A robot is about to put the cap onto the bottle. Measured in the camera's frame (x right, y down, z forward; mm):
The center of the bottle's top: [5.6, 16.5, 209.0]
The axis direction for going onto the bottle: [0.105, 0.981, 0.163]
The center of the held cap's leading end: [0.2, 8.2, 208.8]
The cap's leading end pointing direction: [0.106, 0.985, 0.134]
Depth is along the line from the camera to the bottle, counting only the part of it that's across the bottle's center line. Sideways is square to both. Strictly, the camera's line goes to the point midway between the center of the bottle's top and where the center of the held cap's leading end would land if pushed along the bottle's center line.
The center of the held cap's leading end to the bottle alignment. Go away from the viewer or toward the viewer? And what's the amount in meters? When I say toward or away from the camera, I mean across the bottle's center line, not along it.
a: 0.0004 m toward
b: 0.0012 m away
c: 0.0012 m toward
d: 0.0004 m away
c

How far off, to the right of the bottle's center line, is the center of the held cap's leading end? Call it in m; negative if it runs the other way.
-0.0045

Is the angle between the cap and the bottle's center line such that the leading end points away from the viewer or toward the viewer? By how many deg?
1.6° toward
